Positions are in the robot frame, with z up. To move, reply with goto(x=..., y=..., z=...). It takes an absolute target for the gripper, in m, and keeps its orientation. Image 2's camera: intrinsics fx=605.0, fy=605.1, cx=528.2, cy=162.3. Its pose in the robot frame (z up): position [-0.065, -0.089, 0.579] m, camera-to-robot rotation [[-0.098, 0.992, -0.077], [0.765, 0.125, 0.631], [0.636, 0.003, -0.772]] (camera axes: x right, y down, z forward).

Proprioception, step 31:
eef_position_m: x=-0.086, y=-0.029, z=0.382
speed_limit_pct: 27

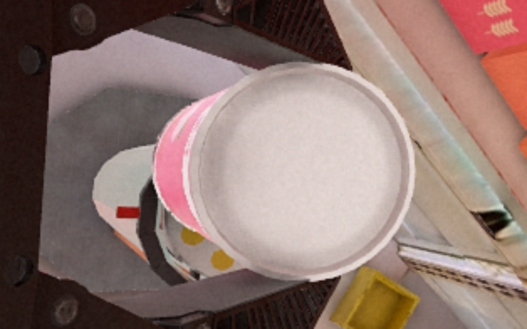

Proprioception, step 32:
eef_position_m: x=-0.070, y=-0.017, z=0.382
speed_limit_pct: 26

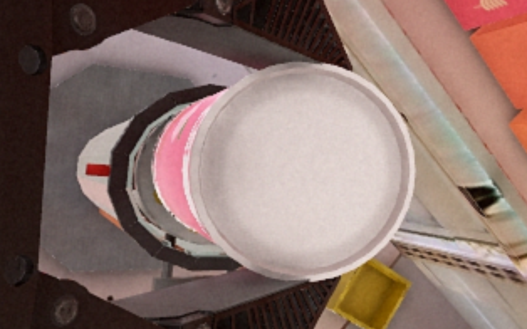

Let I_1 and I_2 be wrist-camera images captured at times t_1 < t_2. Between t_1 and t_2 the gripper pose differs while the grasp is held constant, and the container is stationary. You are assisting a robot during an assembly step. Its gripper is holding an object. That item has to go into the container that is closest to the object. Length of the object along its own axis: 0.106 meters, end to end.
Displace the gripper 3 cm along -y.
goto(x=-0.070, y=-0.047, z=0.382)
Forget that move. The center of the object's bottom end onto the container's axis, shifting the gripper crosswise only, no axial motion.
goto(x=-0.064, y=-0.021, z=0.382)
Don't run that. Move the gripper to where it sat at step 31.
goto(x=-0.086, y=-0.029, z=0.382)
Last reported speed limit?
26%
